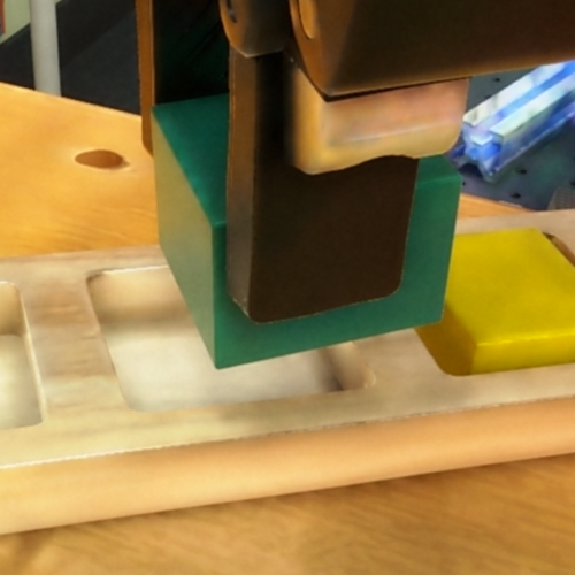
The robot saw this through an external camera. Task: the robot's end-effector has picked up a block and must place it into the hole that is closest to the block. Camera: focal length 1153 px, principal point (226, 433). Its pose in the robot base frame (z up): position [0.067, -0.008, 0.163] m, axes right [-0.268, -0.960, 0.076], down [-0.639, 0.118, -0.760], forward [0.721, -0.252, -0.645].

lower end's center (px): (294, 282)
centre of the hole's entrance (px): (224, 327)
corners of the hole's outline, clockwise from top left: (82, 274), (303, 256), (381, 386), (129, 415)
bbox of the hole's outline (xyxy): [82, 256, 381, 415]
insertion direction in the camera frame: [-0.08, 0.76, 0.65]
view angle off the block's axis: 53 degrees
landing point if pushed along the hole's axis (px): (284, 359)
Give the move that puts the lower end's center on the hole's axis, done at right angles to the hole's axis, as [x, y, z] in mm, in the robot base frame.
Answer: [9.8, 6.9, 0.0]
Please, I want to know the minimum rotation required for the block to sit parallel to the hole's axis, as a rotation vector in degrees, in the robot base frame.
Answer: [6, 2, 0]
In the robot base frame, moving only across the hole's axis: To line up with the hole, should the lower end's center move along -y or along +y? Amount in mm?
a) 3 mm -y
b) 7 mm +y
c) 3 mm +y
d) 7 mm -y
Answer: b
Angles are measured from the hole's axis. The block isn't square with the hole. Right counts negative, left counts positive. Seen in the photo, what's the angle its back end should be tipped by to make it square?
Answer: -5°
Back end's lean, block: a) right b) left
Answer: b
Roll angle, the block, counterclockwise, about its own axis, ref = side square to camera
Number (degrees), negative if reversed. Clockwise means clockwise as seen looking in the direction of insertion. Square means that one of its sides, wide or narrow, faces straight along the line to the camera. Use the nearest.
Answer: 20
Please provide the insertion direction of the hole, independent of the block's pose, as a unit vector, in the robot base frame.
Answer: [0.00, 0.00, -1.00]
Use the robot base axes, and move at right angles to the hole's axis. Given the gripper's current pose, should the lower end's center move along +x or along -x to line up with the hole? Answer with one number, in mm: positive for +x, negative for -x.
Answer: 10
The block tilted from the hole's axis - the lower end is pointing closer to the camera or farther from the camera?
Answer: farther
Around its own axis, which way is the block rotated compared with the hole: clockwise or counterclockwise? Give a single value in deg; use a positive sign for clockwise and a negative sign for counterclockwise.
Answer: -1
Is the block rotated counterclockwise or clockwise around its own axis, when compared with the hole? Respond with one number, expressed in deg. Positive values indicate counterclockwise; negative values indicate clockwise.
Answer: 1
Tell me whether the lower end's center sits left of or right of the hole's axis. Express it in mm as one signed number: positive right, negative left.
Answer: 10
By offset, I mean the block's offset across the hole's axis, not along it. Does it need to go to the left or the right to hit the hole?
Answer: left
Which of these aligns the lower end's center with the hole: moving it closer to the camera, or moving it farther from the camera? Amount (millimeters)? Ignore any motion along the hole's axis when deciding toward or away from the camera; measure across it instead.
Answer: farther, 7 mm
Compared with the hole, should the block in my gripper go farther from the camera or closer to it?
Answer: It should go farther from the camera.
